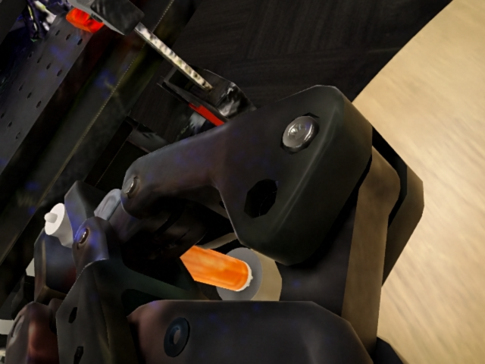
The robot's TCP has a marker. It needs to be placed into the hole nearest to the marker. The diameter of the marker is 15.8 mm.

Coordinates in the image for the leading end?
[244, 277]
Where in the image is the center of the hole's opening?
[237, 275]
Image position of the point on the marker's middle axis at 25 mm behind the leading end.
[215, 268]
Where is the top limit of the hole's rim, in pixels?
[242, 260]
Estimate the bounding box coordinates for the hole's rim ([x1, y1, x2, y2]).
[225, 260, 251, 291]
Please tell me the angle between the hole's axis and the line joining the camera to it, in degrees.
36
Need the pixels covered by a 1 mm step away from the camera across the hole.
1.5
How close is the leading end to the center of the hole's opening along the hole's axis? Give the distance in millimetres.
2 mm
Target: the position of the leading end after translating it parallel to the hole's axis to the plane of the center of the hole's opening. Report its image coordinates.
[245, 277]
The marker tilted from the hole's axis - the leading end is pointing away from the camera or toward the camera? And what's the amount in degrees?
2° toward
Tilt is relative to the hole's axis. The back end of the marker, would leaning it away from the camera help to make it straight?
No
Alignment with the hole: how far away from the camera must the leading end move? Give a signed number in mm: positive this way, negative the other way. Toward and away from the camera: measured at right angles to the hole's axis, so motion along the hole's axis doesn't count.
5
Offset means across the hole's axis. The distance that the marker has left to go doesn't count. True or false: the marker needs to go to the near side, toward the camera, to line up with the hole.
False
